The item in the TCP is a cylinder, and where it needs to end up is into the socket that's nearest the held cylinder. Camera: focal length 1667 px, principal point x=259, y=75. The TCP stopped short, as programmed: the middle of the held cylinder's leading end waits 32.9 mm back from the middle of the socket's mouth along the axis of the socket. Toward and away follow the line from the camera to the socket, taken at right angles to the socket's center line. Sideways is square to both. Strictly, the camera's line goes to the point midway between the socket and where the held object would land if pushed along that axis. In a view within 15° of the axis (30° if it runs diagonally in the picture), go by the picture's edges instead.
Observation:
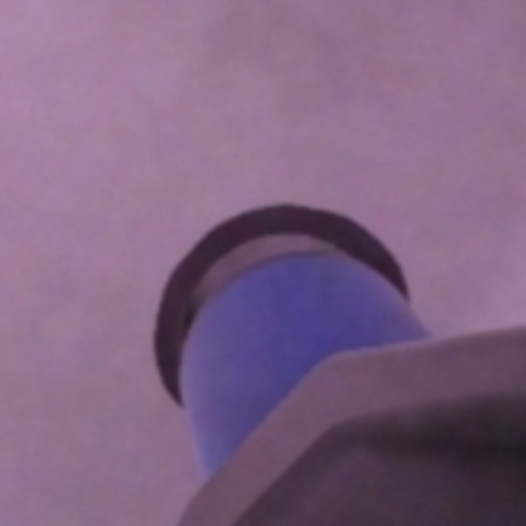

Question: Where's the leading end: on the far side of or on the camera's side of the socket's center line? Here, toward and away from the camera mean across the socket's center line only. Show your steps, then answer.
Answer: Leading end at x=303, y=370, socket at x=283, y=332
Gap along the axis ≈ 32.9 mm
Pushed straight in, it lands at x=240, y=248
Its miss has a component of 93.9 px towards the camera
Scale that way ≈ 11.37 px/mm
Offset = 93.9 / 11.37 = 8.3 mm
So: Camera's side

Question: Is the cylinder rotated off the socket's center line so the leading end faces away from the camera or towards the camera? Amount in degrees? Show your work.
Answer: Leading end at x=303, y=370
10 mm back along its center line: x=328, y=420
If it were straight, that would be at x=330, y=423
The difference has a component of 3.4 px towards the camera
At about 16.05 px/mm, that's 3.4 / 16.05 = 0.2 mm
Its back end leans asin(0.2 / 10) = 1° that way, so its leading end points away from the camera
So: Away, 1 degree
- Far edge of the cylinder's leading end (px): x=356, y=475
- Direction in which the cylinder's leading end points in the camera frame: [-0.12, -0.12, 0.99]
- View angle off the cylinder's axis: 19 degrees
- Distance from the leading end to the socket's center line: 8.3 mm
